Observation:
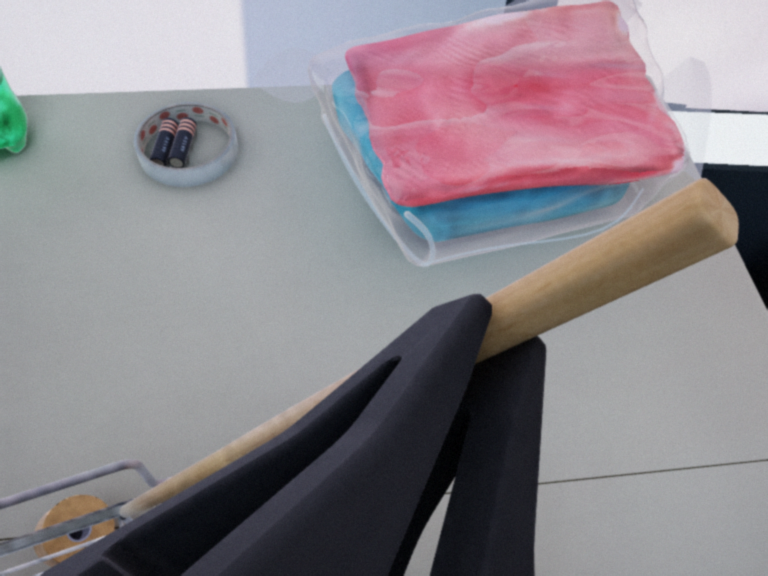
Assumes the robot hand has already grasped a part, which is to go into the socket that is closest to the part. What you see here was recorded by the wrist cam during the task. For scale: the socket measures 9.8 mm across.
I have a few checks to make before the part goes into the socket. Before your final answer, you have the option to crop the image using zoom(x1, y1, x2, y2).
zoom(50, 450, 170, 570)
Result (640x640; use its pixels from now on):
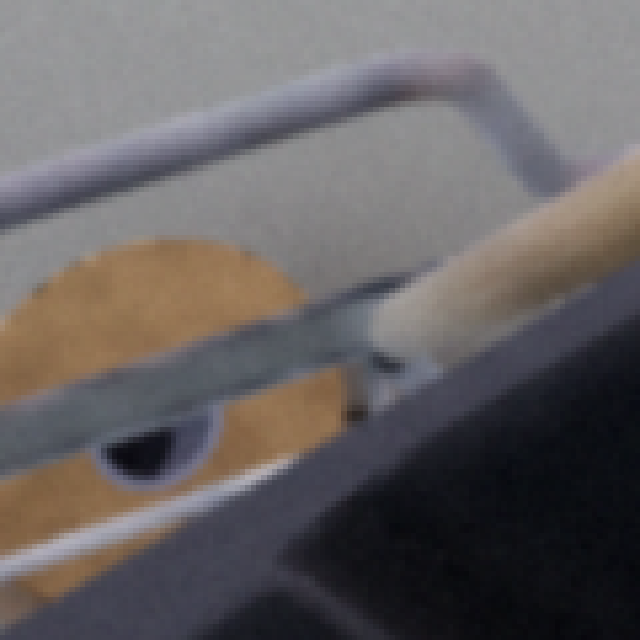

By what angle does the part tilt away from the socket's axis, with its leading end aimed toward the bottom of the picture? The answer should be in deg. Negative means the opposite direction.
3

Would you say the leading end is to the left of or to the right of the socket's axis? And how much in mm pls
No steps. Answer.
1.3 mm right

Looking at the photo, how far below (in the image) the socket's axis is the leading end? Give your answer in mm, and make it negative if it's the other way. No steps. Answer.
1.4

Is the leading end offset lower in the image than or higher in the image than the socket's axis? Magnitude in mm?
1.4 mm lower

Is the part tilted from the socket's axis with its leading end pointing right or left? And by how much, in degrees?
4° left

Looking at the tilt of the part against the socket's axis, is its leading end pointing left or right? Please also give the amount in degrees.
4° left
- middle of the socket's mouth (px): (155, 424)
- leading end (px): (404, 327)
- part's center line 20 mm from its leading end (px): (490, 283)
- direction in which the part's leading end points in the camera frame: [-0.57, 0.39, 0.72]

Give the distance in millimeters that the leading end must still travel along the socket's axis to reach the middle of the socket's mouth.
Can't tell exactly from nearly end-on: roughly 80 to 119 mm. A look from the side would settle it.
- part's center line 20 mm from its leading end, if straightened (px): (469, 296)
